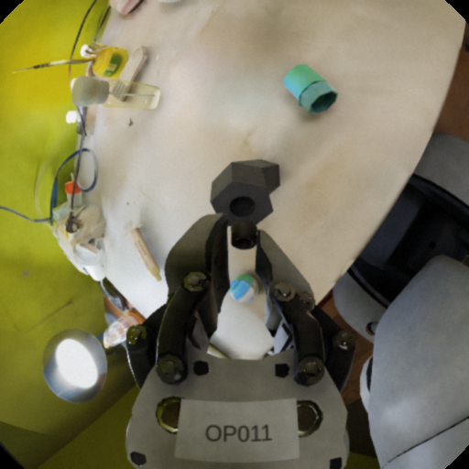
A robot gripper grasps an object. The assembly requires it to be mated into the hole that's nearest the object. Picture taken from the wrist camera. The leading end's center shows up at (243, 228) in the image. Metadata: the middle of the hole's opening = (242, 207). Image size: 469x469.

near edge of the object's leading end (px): (243, 219)
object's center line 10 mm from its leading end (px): (243, 241)
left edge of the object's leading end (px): (230, 228)
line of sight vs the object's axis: 51 degrees
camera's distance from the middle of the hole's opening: 14.1 cm
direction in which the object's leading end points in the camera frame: [0.05, -0.80, 0.60]
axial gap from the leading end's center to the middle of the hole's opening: 14.8 mm
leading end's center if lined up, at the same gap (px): (244, 222)
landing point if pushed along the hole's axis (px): (242, 213)
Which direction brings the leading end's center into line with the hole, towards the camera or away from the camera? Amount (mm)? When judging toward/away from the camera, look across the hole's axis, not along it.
5.0 mm towards
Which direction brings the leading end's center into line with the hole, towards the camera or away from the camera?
towards
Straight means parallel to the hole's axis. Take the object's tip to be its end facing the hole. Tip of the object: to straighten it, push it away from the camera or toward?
Away
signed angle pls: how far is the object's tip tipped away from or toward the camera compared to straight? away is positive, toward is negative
-7°
